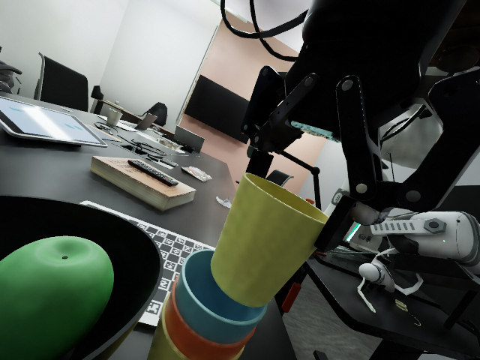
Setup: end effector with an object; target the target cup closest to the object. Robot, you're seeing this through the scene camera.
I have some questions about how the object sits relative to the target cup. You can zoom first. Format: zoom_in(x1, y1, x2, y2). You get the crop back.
zoom_in(130, 110, 370, 350)
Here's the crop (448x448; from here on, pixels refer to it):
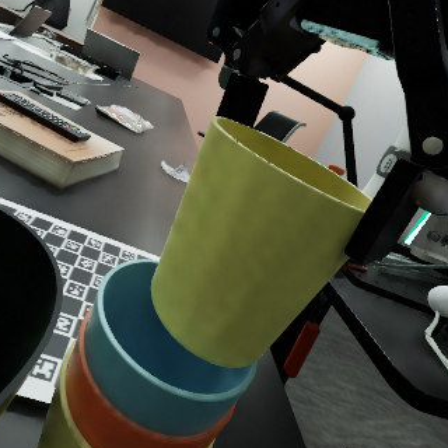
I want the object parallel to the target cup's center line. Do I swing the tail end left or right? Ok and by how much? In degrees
2° left
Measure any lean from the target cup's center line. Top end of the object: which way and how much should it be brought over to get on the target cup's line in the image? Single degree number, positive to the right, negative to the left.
-2°
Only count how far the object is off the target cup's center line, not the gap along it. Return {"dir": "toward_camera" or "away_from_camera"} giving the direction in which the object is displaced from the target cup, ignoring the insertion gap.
{"dir": "away_from_camera"}
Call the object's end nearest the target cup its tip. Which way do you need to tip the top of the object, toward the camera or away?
away
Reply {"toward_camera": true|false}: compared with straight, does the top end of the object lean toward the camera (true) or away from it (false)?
{"toward_camera": true}
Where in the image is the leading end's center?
[207, 310]
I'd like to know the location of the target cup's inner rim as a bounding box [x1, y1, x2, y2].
[103, 262, 252, 393]
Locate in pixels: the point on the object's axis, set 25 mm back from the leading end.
[232, 266]
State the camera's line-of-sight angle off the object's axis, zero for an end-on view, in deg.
56
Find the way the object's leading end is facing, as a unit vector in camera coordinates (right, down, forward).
[-0.45, 0.87, 0.17]
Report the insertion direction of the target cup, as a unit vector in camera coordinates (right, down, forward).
[-0.43, 0.89, 0.13]
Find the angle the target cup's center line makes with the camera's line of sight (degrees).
56
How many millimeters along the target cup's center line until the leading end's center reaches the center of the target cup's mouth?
7 mm
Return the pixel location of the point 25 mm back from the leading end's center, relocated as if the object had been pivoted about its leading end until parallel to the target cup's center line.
[231, 264]
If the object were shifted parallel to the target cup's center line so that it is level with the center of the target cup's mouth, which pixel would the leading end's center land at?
[200, 322]
